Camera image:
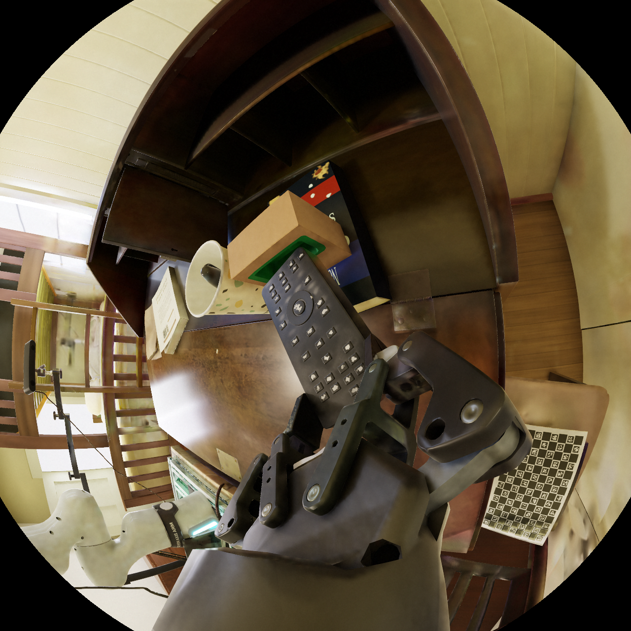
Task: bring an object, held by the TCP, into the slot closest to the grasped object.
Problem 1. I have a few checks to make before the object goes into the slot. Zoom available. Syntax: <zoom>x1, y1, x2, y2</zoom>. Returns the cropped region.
<zoom>140, 210, 400, 470</zoom>
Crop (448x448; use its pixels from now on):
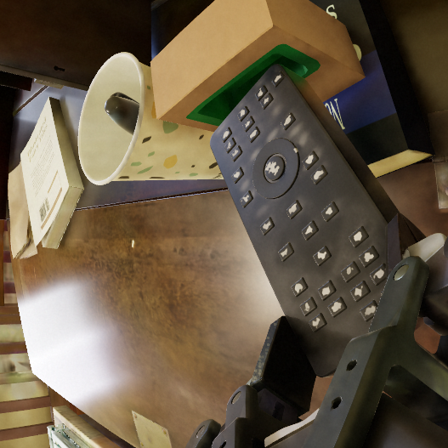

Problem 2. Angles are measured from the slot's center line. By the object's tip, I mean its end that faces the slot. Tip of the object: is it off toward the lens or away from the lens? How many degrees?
Away from the lens, 17°

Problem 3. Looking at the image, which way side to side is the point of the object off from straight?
Left

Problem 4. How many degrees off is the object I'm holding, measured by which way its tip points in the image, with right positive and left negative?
-11°

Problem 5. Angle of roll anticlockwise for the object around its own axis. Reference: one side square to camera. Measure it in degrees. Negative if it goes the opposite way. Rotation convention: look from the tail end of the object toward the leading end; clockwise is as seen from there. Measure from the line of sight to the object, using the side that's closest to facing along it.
26

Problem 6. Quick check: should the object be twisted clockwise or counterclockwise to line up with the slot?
counterclockwise
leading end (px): [255, 108]
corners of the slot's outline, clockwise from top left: [195, 112], [275, 52], [311, 69], [232, 122]
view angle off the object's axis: 45°
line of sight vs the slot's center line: 59°
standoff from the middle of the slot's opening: 10 mm
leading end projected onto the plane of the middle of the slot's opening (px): [251, 91]
